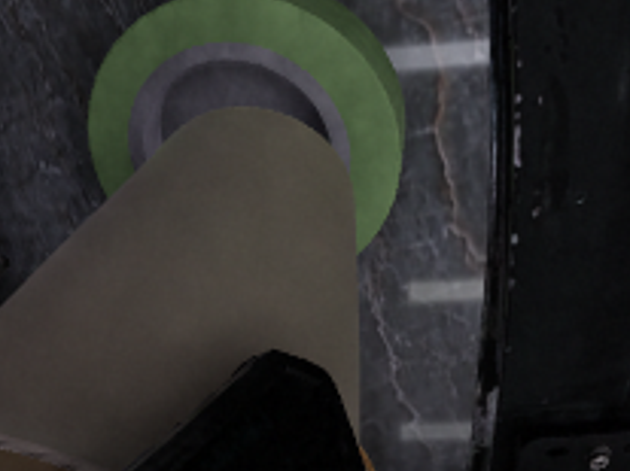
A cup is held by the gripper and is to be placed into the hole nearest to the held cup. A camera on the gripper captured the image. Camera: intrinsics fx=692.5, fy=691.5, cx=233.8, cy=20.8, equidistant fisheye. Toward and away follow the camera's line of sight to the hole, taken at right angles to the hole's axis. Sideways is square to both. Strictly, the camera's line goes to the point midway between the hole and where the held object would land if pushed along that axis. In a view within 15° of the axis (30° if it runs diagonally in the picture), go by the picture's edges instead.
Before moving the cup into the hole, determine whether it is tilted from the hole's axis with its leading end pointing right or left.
Left
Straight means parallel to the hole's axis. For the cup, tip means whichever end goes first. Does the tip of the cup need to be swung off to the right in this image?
Yes.
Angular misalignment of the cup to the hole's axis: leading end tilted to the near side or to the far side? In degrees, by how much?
Near side, 5 degrees
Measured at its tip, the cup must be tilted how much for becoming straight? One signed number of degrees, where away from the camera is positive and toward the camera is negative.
+5°
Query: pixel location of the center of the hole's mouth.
(234, 154)
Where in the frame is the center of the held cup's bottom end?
(254, 192)
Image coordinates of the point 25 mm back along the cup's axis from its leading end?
(235, 242)
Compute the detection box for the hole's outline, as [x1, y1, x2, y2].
[143, 59, 332, 239]
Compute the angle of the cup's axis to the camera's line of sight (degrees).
36 degrees
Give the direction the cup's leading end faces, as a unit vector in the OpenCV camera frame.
[0.23, -0.33, 0.91]
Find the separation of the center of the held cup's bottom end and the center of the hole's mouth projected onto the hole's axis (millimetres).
18.0 mm
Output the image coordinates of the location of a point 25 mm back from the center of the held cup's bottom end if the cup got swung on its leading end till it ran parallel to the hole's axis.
(231, 232)
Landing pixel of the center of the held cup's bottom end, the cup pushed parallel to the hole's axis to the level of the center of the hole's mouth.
(268, 168)
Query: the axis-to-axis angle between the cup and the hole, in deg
7 degrees
